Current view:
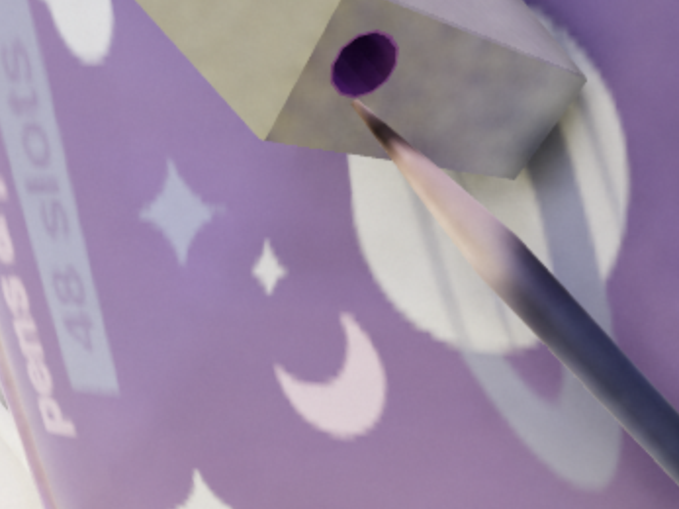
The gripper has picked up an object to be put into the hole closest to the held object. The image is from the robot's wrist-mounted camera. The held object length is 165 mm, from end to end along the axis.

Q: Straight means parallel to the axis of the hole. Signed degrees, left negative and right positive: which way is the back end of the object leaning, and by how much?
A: +2°
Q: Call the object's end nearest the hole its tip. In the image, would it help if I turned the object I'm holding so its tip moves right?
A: Yes
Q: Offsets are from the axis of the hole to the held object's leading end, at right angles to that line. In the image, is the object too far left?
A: Yes
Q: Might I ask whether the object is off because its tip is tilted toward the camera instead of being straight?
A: Yes
